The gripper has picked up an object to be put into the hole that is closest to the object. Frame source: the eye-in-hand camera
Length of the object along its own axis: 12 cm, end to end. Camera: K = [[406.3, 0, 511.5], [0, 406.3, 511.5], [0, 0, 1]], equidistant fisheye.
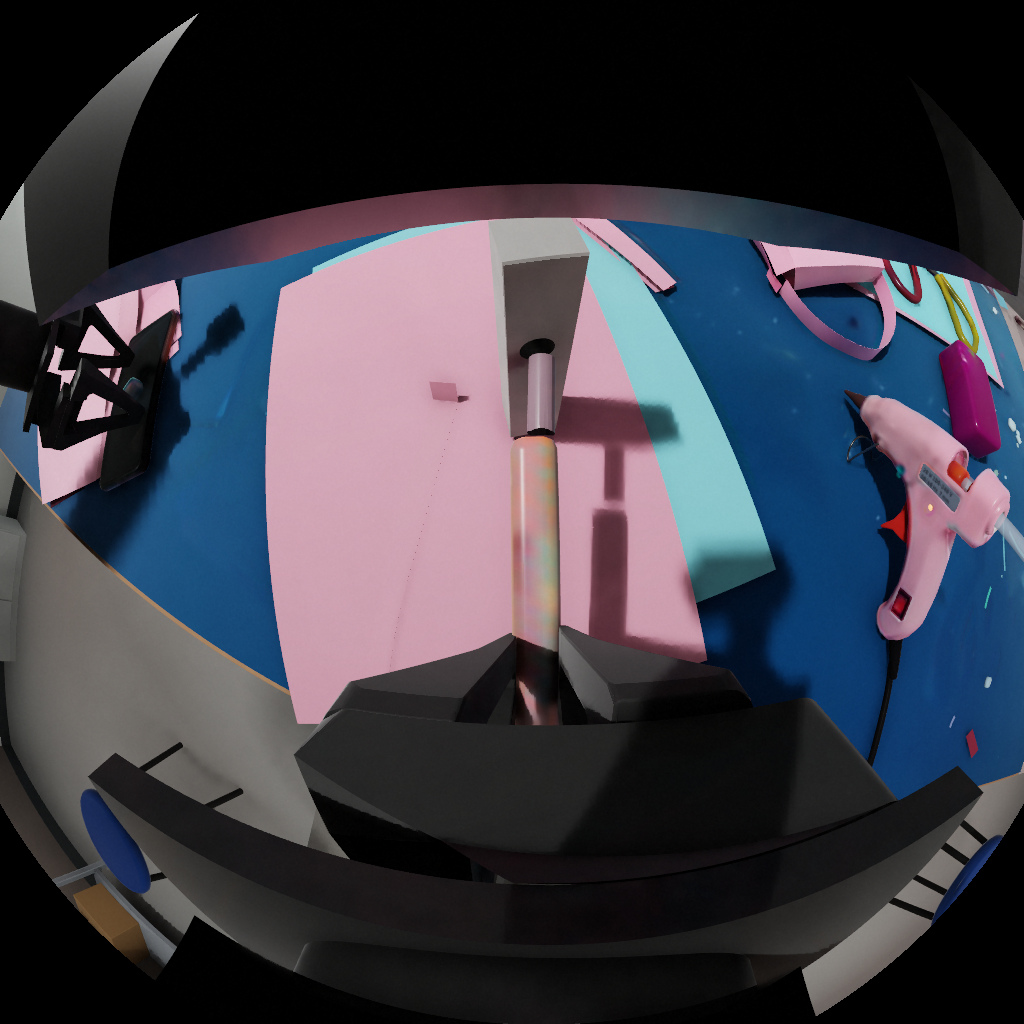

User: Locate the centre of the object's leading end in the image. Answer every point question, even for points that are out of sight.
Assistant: (541, 358)

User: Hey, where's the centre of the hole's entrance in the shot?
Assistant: (537, 349)

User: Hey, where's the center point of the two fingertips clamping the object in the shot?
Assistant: (537, 648)

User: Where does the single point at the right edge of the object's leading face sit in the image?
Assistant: (555, 357)

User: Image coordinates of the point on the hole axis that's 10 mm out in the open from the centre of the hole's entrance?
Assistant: (544, 373)

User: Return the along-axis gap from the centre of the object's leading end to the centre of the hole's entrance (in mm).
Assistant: 4.0 mm

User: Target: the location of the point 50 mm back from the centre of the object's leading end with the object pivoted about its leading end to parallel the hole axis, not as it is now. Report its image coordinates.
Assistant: (583, 501)

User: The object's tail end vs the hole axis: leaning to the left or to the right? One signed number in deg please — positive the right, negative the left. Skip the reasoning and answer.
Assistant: -13

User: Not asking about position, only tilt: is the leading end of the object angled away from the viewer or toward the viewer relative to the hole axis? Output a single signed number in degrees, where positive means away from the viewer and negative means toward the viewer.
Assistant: -5

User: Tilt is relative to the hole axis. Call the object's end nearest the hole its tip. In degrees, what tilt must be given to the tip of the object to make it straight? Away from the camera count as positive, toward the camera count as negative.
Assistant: +5°

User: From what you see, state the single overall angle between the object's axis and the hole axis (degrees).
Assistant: 14°
